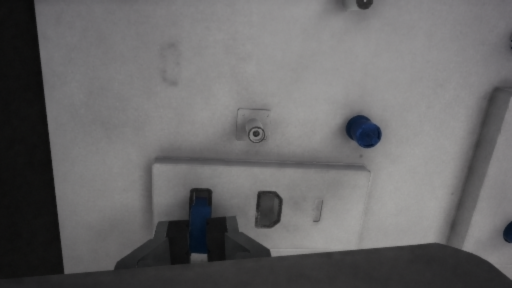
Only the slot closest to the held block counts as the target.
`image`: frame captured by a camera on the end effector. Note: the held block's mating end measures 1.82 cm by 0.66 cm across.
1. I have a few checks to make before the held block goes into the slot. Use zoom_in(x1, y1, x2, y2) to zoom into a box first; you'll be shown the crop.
zoom_in(140, 170, 240, 270)
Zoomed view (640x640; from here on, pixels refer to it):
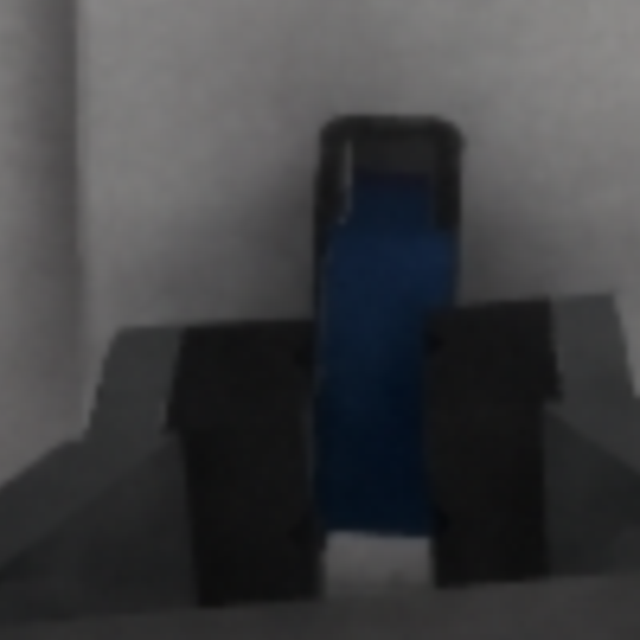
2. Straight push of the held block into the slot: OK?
No. Swing the held block's tail end 5° toward the camera, pivoting on its leading end. Turn it 5° counterclockwise, as seen from its tail end. Then guide it straight in.
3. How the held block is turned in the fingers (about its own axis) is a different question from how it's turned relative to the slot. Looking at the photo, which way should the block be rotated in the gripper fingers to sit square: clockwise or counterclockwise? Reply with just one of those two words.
counterclockwise
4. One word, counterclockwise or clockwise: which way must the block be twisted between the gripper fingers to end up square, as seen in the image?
counterclockwise
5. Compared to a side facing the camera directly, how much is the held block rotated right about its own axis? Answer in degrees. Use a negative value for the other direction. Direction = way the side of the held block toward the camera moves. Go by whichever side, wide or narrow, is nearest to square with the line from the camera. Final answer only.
5
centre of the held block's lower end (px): [379, 262]
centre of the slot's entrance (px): [386, 246]
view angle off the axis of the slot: 30°
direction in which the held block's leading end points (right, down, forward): [-0.13, -0.42, 0.90]
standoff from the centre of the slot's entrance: 2 mm
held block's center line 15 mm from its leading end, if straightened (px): [371, 362]
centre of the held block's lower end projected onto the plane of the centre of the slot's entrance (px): [380, 248]
